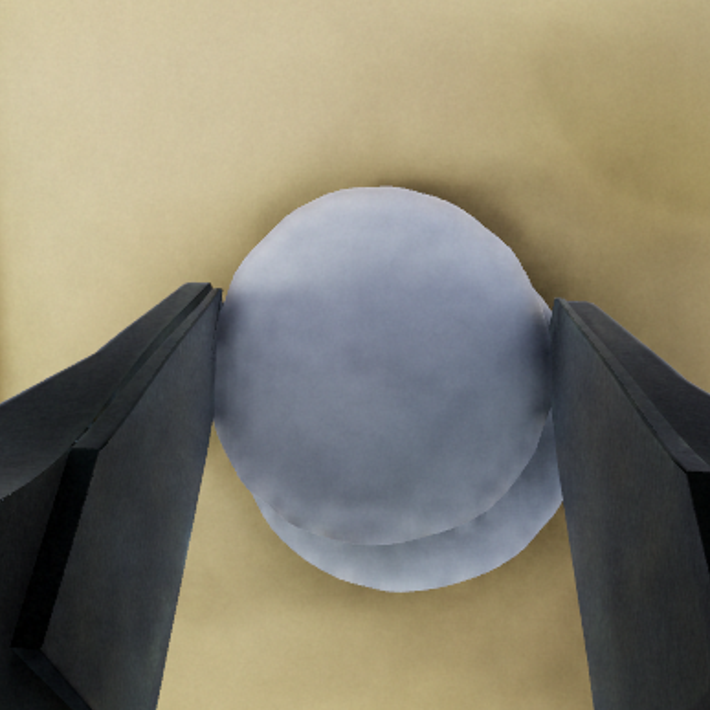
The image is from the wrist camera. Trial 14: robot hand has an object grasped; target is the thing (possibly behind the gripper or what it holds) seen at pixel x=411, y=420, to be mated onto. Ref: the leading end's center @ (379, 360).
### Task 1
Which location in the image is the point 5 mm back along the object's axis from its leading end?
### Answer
(380, 368)

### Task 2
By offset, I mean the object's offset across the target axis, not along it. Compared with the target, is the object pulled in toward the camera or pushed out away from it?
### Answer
Pulled in

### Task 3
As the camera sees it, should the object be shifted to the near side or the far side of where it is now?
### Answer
the far side

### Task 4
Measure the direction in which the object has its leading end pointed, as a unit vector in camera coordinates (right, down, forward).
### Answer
[-0.01, -0.03, 1.00]

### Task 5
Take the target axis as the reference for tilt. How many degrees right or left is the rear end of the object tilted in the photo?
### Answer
2° right.

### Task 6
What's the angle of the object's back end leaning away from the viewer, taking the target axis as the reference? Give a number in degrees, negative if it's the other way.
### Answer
-1

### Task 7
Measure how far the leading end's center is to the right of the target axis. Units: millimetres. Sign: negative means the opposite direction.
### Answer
-4

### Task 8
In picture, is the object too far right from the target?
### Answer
No

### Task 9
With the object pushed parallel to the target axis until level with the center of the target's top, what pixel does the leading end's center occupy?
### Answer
(379, 358)

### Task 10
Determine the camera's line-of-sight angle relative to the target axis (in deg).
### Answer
18 deg

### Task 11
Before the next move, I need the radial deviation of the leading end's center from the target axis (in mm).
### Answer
11 mm
